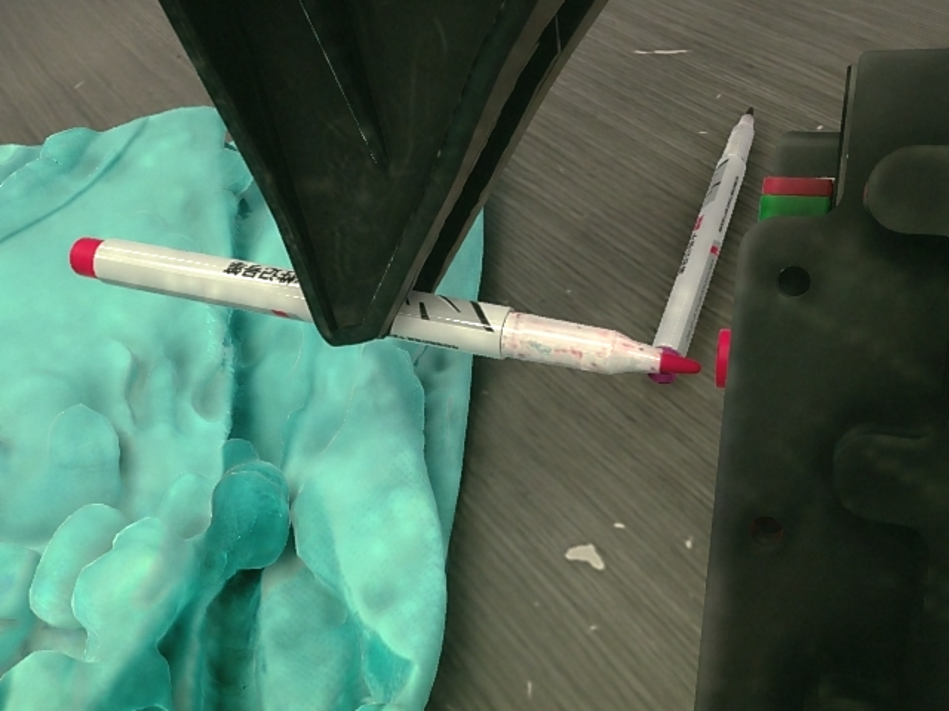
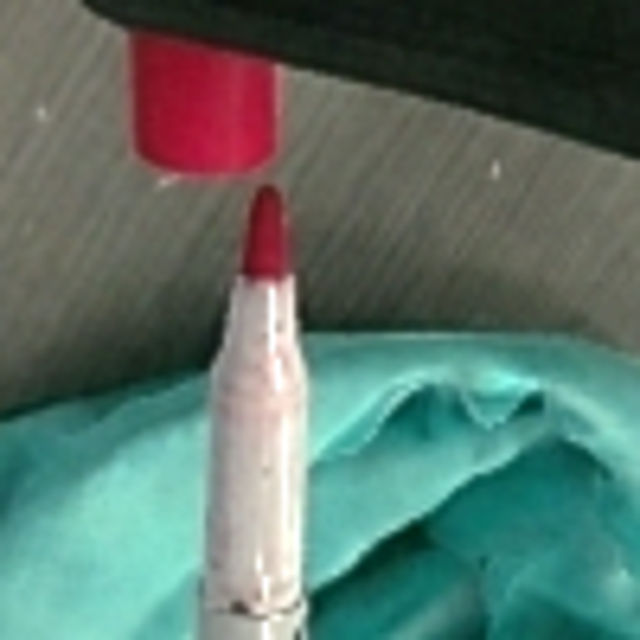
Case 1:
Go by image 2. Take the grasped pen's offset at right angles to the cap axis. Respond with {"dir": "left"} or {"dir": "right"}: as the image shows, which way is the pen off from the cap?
{"dir": "right"}
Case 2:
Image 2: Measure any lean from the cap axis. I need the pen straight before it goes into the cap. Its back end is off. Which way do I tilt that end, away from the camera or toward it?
Away from the camera.
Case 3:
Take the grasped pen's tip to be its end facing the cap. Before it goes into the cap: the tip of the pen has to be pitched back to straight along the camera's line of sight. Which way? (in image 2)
Toward the lens
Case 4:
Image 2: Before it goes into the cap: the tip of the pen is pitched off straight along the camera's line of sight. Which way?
Away from the lens
